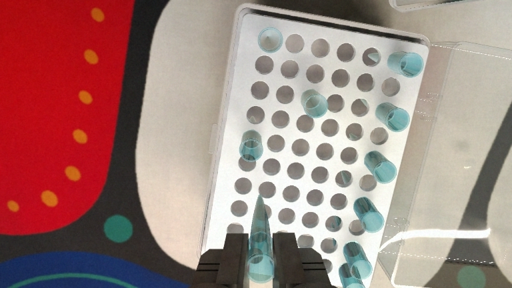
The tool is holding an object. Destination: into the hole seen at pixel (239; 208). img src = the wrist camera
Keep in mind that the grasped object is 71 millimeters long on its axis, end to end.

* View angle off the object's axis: 17°
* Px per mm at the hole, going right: 2.3
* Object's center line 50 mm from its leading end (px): (260, 240)
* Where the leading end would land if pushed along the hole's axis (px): (259, 194)
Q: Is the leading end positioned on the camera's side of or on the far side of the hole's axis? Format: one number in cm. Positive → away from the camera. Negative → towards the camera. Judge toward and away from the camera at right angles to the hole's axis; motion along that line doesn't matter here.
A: -0.67
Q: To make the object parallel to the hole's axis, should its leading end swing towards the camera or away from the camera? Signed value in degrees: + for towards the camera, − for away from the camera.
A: +3
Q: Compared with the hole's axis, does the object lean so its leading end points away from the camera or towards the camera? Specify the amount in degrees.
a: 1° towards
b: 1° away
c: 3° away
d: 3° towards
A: c
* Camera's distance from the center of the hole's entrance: 21.9 cm
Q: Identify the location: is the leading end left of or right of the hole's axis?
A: Right
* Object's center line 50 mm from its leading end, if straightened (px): (261, 247)
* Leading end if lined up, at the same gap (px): (239, 210)
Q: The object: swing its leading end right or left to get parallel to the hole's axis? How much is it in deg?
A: 0°
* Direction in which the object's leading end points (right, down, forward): [0.00, -0.20, 0.98]
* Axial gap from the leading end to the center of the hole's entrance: 0.18 cm
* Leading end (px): (260, 195)
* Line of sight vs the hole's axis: 21°
